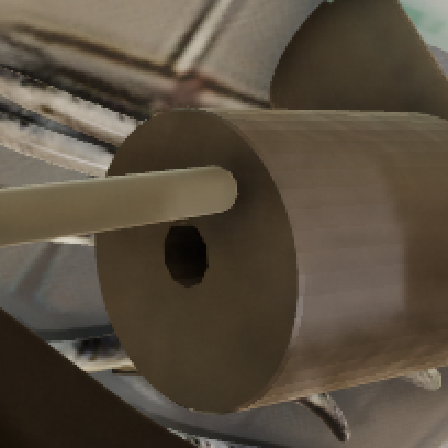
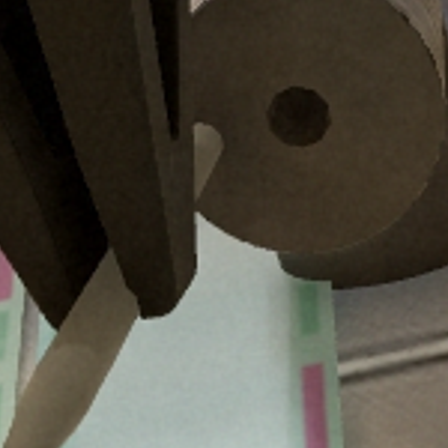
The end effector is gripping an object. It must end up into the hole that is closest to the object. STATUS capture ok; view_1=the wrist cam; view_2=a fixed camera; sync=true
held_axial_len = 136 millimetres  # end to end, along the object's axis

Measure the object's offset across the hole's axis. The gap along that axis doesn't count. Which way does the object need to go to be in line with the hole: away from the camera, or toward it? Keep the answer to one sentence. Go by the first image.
It needs to go away from the camera.
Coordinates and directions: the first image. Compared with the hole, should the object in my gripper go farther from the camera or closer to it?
It should go farther from the camera.
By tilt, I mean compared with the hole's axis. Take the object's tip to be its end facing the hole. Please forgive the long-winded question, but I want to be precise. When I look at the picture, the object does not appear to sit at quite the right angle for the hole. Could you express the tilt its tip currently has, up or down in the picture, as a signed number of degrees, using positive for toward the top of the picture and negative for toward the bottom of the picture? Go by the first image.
+3°
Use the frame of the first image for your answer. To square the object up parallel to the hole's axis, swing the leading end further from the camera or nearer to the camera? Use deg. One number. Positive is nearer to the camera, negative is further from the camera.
2
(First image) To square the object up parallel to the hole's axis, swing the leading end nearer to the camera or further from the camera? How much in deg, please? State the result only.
2° nearer
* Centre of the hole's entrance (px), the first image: x=185, y=254
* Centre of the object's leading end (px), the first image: x=222, y=188
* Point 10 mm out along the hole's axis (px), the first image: x=125, y=260
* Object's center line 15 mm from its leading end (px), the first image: x=134, y=200
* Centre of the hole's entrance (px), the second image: x=298, y=117
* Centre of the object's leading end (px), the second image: x=202, y=143
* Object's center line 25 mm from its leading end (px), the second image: x=174, y=191
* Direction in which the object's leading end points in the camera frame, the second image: [-0.02, -0.28, 0.96]
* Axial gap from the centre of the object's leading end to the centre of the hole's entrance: 1.9 mm
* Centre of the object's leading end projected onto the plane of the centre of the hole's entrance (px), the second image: x=203, y=138
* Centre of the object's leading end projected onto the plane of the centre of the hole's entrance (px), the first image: x=233, y=187
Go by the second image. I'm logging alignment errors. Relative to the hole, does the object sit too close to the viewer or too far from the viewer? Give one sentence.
It sits too far from the viewer.
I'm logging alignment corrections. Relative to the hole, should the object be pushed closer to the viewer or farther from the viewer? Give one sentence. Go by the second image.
It should be pushed closer to the viewer.
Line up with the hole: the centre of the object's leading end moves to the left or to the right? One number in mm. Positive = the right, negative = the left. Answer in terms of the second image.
10.3
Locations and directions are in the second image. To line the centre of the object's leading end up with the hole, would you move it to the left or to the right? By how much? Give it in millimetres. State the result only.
10.3 mm right
